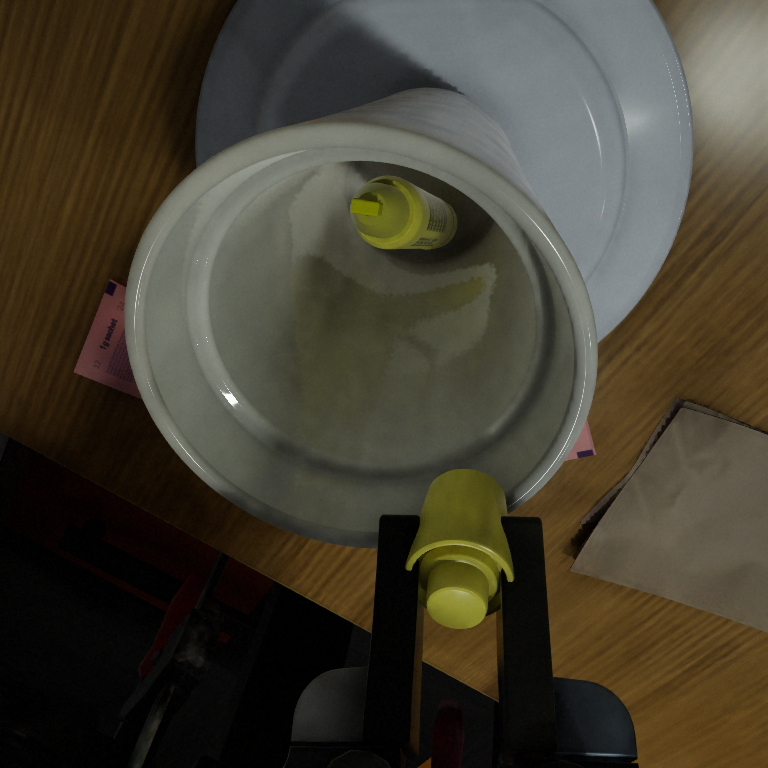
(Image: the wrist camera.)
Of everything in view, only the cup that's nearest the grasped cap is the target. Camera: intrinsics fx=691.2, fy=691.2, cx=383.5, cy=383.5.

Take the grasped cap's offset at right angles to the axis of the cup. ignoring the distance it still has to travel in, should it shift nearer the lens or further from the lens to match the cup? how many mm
nearer the lens, 19.0 mm
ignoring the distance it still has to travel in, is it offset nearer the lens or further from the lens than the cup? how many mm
further from the lens, 19.0 mm
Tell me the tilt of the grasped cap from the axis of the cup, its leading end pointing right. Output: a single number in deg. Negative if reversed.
0
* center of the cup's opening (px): (350, 371)
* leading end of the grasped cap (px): (465, 500)
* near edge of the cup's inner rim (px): (383, 148)
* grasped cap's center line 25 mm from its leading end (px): (457, 598)
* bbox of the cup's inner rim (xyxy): [141, 147, 574, 535]
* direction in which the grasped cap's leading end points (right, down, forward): [0.16, -0.50, 0.85]
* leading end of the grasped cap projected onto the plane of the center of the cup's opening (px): (467, 479)
